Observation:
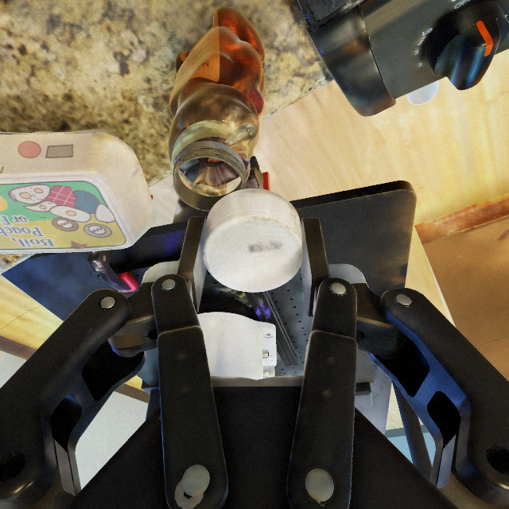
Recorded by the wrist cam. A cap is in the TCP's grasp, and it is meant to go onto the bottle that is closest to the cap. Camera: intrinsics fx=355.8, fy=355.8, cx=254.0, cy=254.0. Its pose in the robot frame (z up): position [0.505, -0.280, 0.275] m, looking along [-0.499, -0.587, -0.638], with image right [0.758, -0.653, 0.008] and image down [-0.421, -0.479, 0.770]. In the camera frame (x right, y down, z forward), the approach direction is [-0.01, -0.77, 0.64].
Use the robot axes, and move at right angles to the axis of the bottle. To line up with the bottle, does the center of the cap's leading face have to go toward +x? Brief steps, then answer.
Move to the right ≈ -20.9 mm, along [0.70, -0.72, 0.00]
Move away from the viewer ≈ -2.0 mm, along [-0.72, -0.70, 0.00]
x: -20.9 × 0.7 + -2.0 × -0.72 = -13.2 mm
Final answer: No
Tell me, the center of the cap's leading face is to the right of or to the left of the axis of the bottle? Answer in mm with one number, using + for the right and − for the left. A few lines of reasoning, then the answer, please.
Leading end at (253, 229), bottle at (208, 185)
Gap along the axis ≈ 24.7 mm
Pushed straight on, it lands at (252, 192)
Its miss has a component of 44.3 px to the right
Scale that way ≈ 2.12 px/mm
Offset = 44.3 / 2.12 = 20.9 mm
Final answer: 20.9
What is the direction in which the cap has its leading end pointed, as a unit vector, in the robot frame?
[-0.12, -0.14, -0.98]
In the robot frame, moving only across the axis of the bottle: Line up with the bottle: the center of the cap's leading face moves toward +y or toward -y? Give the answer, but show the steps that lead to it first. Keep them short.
Move to the right ≈ -20.9 mm, along [0.70, -0.72, 0.00]
Move away from the viewer ≈ -2.0 mm, along [-0.72, -0.70, 0.00]
y: -20.9 × -0.72 + -2.0 × -0.7 = 16.4 mm
Final answer: +y
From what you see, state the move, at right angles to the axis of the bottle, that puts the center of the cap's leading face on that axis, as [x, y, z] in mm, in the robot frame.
[-13.1, 16.4, 0.0]
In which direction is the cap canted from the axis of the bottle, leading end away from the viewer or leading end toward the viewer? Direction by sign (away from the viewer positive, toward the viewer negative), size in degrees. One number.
10
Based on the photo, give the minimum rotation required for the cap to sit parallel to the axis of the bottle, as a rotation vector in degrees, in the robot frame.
[8, -7, 0]
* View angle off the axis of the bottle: 40 deg
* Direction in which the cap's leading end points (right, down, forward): [-0.01, -0.64, 0.77]
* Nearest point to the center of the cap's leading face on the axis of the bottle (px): (204, 223)
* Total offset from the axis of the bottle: 21.0 mm
